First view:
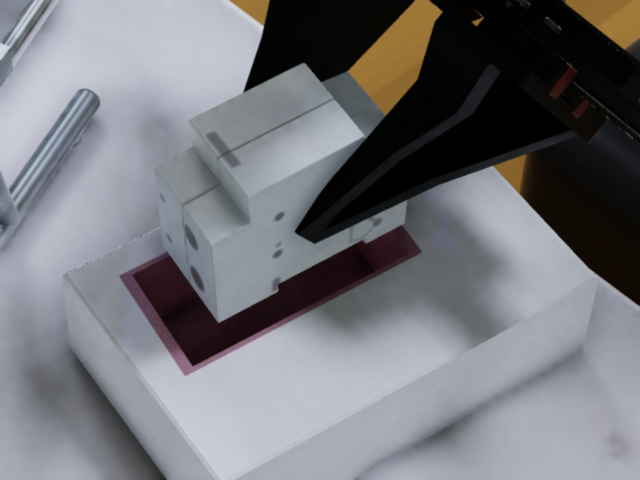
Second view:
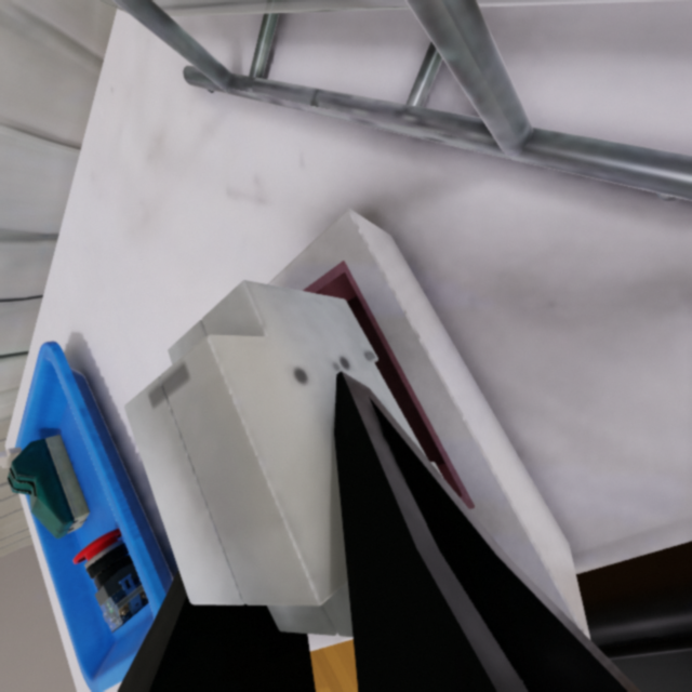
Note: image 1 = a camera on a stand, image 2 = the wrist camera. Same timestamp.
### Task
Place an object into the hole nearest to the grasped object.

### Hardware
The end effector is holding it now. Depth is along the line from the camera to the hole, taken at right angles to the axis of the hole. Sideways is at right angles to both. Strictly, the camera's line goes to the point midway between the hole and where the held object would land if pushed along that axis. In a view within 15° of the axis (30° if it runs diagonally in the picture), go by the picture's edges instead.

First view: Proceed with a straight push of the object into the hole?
No. Shift the object 3.6 mm left and 5.5 mm to the near side. Then guide it straight in.
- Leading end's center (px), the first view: (284,235)
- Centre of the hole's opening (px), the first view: (271,263)
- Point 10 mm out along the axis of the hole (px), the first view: (272,243)
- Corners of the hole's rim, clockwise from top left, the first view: (125,278), (344,169), (415,250), (192,366)
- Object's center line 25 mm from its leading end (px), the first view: (288,180)
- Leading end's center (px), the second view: (355,415)
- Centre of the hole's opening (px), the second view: (351,395)
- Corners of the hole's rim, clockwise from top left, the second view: (271,323), (341,266), (462,495), (361,519)
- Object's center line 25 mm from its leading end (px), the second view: (306,447)
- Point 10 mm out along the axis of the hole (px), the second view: (335,403)
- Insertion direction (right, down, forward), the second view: [0.51, -0.08, 0.86]
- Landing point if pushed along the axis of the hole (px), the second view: (365,409)
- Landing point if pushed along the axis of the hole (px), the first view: (284,249)
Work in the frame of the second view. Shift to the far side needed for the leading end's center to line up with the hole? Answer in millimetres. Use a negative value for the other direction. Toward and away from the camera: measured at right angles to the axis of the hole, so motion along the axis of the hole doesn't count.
2.3
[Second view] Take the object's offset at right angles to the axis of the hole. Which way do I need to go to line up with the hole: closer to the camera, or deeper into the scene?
Deeper into the scene.
